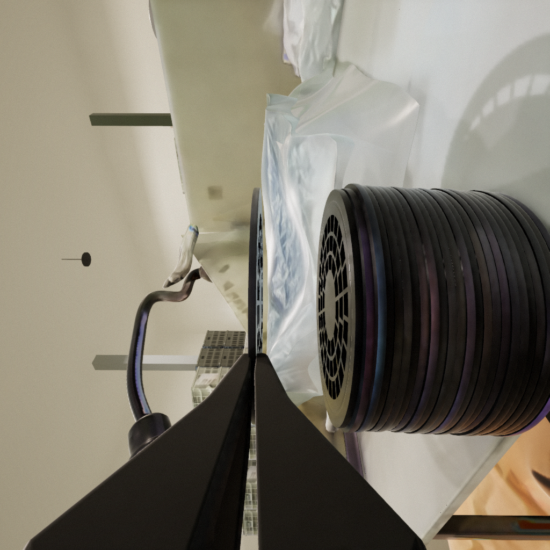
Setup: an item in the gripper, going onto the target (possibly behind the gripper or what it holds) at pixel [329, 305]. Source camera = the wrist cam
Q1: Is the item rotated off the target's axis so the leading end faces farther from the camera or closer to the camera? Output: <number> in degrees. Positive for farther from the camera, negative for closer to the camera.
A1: 1

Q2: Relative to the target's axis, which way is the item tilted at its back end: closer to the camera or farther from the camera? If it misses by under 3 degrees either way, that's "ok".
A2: ok

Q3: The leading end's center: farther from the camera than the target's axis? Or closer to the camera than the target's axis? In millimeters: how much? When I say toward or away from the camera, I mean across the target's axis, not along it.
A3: Unclear from this view: somewhere between 9.0 mm closer and 4.0 mm farther. A closer look or another angle would help.

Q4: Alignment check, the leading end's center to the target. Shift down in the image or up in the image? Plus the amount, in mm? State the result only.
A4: 0.9 mm down
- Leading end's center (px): (260, 302)
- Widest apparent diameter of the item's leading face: 237 px
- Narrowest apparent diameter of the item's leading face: 7 px
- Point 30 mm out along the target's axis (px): (261, 304)
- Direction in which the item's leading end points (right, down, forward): [1.00, 0.00, 0.01]
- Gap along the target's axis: 30.6 mm
